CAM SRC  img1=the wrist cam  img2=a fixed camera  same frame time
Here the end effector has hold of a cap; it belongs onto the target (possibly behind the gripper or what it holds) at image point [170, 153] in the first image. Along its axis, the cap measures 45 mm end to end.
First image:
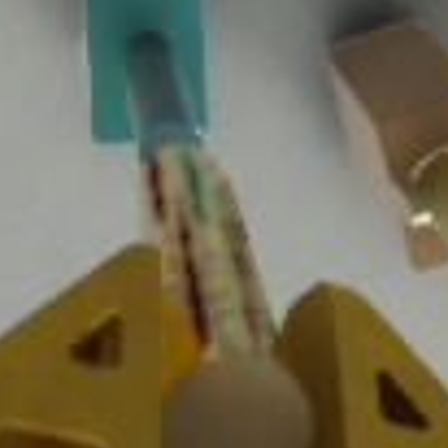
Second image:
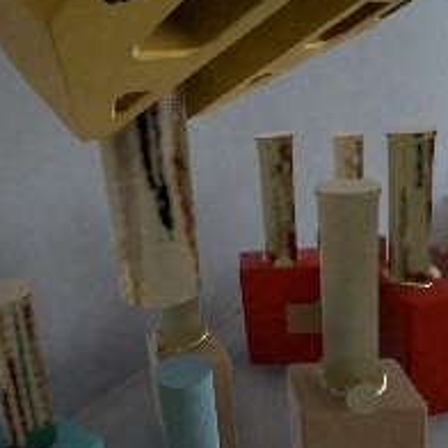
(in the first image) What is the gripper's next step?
Move the cap 1.8 mm to the far side. Then push it straight on.

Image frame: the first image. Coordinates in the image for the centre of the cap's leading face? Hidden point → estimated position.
x=180, y=189

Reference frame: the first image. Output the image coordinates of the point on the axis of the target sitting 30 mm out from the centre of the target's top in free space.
x=199, y=267

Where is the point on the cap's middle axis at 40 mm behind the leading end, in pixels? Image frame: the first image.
x=225, y=396

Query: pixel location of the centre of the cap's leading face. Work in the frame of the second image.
x=160, y=289

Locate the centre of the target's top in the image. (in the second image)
x=182, y=370

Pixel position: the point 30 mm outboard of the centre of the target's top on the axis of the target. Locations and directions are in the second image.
x=159, y=192

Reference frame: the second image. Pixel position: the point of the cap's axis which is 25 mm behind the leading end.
x=141, y=128

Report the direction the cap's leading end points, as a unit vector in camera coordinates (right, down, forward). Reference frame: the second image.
[0.11, 0.95, 0.28]

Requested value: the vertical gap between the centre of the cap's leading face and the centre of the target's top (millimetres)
14.5 mm

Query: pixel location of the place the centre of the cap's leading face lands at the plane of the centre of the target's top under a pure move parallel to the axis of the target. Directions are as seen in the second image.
x=171, y=370

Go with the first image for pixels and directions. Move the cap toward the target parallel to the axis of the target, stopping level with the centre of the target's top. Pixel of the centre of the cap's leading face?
x=168, y=141

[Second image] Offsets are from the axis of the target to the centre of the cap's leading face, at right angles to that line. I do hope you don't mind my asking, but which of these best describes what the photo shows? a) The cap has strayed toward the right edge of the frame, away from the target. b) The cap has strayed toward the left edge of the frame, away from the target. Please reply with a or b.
b

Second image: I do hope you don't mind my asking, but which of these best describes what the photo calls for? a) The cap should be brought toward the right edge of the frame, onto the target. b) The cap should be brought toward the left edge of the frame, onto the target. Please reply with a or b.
a

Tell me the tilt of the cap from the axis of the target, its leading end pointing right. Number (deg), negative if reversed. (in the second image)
-1
